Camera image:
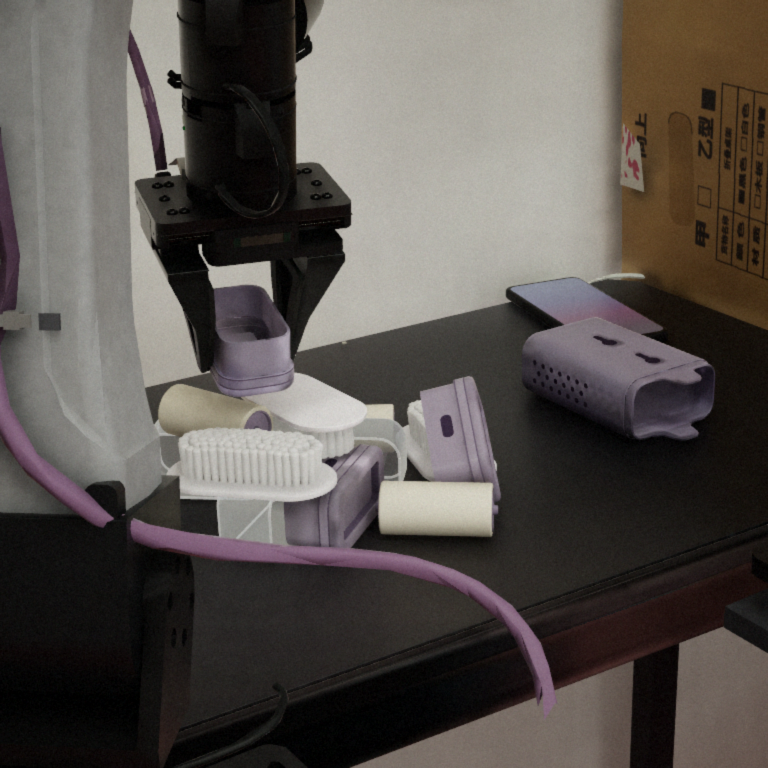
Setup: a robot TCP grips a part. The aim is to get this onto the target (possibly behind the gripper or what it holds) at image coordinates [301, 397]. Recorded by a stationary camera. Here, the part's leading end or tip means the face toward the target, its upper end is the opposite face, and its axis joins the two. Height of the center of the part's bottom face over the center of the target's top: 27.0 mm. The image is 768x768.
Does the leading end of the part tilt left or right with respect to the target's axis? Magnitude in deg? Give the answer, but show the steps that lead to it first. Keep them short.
Leading end at (244, 364)
30 mm back along its center line: (243, 316)
If it were straight, that would be at (241, 313)
The difference has a component of 2.1 px right
At about 1.84 px/mm, that's 2.1 / 1.84 = 1.1 mm
Its upper end leans asin(1.1 / 30) = 2° that way, so its leading end points left
Final answer: Left, 2°
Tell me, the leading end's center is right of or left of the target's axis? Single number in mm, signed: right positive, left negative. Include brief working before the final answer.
Leading end at (244, 364), target at (301, 397)
Gap along the axis ≈ 27.0 mm
Pushed straight on, it lands at (247, 409)
Its miss has a component of 54.4 px left
Scale that way ≈ 1.77 px/mm
Offset = 54.4 / 1.77 = 30.7 mm
Final answer: -30.7
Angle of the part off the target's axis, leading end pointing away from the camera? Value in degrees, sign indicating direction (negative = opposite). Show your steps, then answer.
If it were straight, the part would be seen about 69° from end-on
It's seen about 62° from end-on
Its upper end leans 69 - 62 = 7° towards the camera, so its leading end points away from the camera
Final answer: +7
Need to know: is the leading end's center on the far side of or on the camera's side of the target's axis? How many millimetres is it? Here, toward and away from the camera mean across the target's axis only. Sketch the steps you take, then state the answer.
Leading end at (244, 364), target at (301, 397)
Gap along the axis ≈ 27.0 mm
Pushed straight on, it lands at (247, 409)
Its miss has a component of 8.6 px towards the camera
Scale that way ≈ 0.68 px/mm
Offset = 8.6 / 0.68 = 12.6 mm
Final answer: Camera's side, 12.6 mm
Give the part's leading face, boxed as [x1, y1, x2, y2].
[193, 331, 298, 401]
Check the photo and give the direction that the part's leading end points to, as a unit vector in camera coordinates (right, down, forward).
[-0.02, 0.88, 0.48]
